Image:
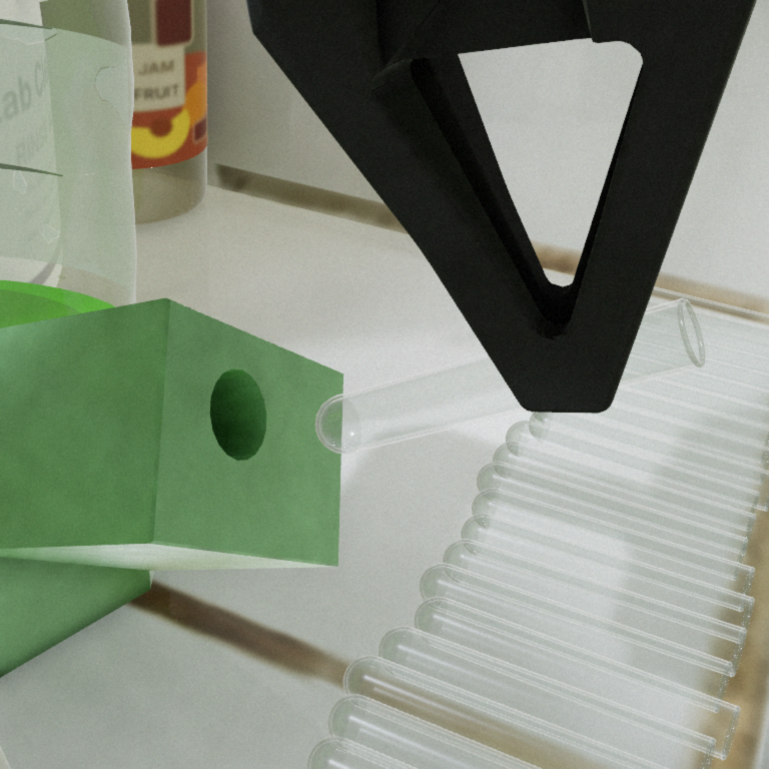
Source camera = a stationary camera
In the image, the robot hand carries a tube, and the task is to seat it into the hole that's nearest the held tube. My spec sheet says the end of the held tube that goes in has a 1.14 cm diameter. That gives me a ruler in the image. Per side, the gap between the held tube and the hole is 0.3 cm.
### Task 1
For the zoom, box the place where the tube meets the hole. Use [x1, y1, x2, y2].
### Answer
[50, 210, 490, 650]
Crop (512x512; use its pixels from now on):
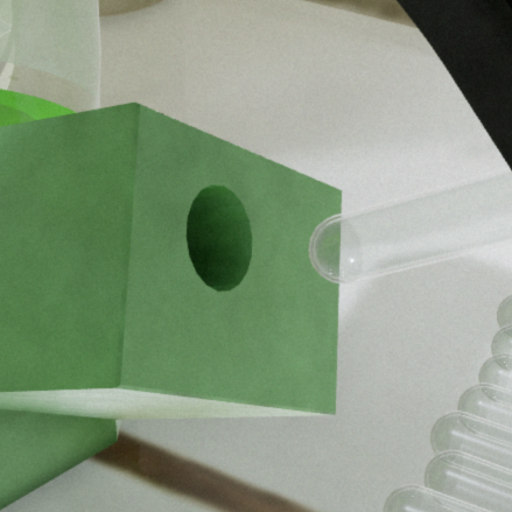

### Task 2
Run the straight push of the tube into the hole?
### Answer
Not yet. Swing the tube's rear end 8° toward the bottom of the picture, pivoting on its leading end. Move the tube 4.6 mm toward the top of the picture and 11.1 mm to the near side. Then guide it straight in.
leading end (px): (315, 256)
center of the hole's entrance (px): (220, 237)
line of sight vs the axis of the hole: 53°
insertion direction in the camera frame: [-0.87, 0.10, 0.48]
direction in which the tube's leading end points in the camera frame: [-0.85, 0.24, 0.48]
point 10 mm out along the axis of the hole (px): (271, 232)
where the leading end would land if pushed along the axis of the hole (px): (262, 261)
